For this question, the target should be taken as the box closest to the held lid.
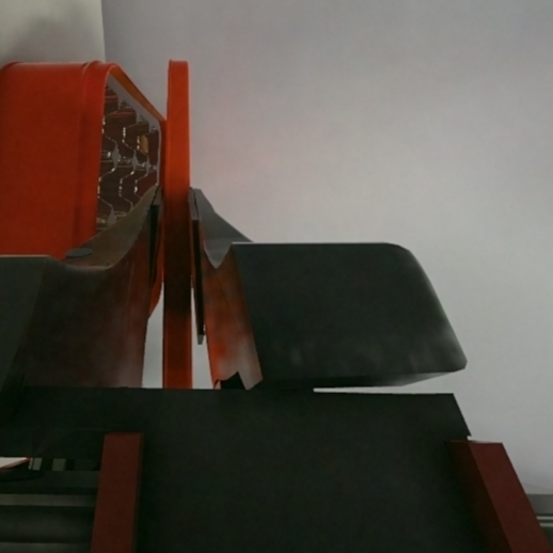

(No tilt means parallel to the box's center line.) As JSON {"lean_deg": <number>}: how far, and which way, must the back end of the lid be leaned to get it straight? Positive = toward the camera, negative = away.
{"lean_deg": 7}
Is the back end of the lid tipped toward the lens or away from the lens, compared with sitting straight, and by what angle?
Away from the lens, 7°
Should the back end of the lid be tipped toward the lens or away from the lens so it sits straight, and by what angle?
Toward the lens, 7°
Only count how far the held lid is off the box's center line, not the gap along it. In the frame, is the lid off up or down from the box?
down
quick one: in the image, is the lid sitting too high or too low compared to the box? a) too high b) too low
b
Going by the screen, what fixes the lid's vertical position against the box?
Bring it higher
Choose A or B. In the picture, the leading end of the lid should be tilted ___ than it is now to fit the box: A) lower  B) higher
B
